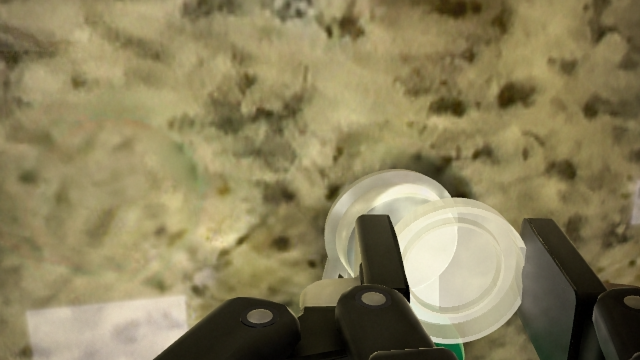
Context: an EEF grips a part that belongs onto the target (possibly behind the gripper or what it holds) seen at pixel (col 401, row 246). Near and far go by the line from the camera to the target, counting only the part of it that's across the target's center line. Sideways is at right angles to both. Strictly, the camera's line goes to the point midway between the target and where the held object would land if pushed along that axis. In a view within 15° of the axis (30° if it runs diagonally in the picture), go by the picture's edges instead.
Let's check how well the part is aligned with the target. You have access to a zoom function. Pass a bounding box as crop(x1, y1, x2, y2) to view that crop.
crop(290, 20, 630, 360)
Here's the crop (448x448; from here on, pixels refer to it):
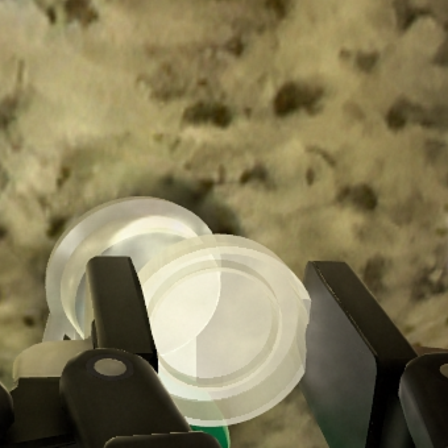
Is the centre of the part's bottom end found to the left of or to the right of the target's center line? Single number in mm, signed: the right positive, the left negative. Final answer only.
6.3
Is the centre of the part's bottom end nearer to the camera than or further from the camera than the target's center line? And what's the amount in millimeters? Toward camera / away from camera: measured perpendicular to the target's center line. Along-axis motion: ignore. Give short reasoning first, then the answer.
Leading end at x=210, y=320, target at x=147, y=297
Gap along the axis ≈ 6.1 mm
Pushed straight on, it lands at x=198, y=304
Its miss has a component of 35.1 px further from the camera
Scale that way ≈ 4.92 px/mm
Offset = 35.1 / 4.92 = 7.1 mm
=> 7.1 mm further
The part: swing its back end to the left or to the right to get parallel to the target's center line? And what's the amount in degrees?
7 deg right
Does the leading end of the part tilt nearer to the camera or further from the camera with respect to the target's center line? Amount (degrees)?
8 deg further
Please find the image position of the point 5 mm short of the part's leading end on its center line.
x=216, y=333
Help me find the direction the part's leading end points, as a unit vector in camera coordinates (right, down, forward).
[-0.03, -0.33, 0.94]
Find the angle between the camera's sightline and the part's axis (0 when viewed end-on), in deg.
28
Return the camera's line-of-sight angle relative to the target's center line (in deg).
32
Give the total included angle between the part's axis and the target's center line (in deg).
11
